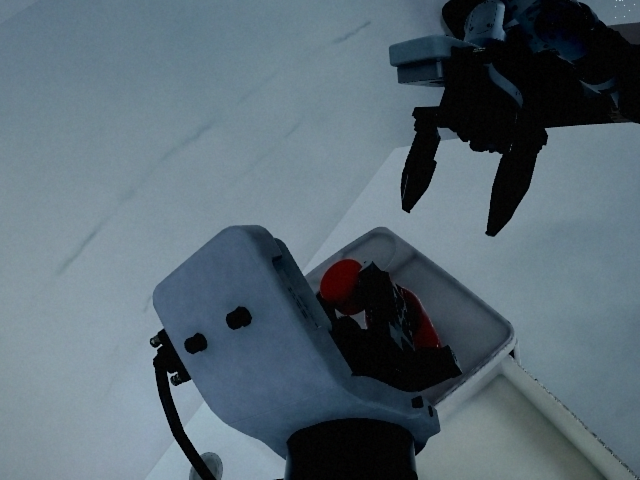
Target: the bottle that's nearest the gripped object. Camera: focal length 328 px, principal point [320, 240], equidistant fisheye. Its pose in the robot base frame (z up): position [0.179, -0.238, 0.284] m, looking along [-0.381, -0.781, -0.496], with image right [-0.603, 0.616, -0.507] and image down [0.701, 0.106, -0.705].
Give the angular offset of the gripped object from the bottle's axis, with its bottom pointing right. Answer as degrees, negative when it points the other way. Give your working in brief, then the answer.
Bottom at [356, 294]
20 mm back along its center line: [338, 277]
If it were straight, that would be at [341, 274]
The difference has a component of 4.3 px left
At about 1.67 px/mm, that's 4.3 / 1.67 = 2.6 mm
Its top leans asin(2.6 / 20) = 7° that way, so its bottom points right
Answer: +7
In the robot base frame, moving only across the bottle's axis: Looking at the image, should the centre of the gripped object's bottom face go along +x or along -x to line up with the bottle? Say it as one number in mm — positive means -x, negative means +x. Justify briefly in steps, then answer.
Move right ≈ 13.1 mm, along [-0.88, 0.47, 0.00]
Move farther from the camera ≈ 3.8 mm, along [-0.47, -0.88, 0.00]
x: 13.1 × -0.88 + 3.8 × -0.47 = -13.3 mm
Answer: +13.3
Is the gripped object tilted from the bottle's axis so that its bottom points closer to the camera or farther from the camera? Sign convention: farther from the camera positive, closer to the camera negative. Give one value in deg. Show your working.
If it were straight, the gripped object would be seen about 49° from end-on
It's seen about 47° from end-on
Its top leans 49 - 47 = 2° closer to the camera, so its bottom points farther from the camera
Answer: +2
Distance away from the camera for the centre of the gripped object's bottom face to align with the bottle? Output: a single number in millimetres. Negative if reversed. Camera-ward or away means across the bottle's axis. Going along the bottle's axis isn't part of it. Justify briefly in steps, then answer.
Bottom at [356, 294], bottle at [373, 283]
Gap along the axis ≈ 4.1 mm
Pushed straight on, it lands at [358, 298]
Its miss has a component of 3.9 px closer to the camera
Scale that way ≈ 1.02 px/mm
Offset = 3.9 / 1.02 = 3.8 mm
Answer: +3.8
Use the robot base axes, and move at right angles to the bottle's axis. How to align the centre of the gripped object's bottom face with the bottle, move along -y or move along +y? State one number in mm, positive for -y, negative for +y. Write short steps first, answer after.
Move right ≈ 13.1 mm, along [-0.88, 0.47, 0.00]
Move farther from the camera ≈ 3.8 mm, along [-0.47, -0.88, 0.00]
y: 13.1 × 0.47 + 3.8 × -0.88 = 2.8 mm
Answer: -2.8
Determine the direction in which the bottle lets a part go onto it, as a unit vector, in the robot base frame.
[0.00, 0.00, -1.00]
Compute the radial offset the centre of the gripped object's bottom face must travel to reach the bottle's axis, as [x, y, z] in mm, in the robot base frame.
[-13.4, 2.7, 0.0]
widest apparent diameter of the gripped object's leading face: 48 px
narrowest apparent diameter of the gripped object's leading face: 32 px
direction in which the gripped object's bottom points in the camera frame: [0.60, 0.61, 0.52]
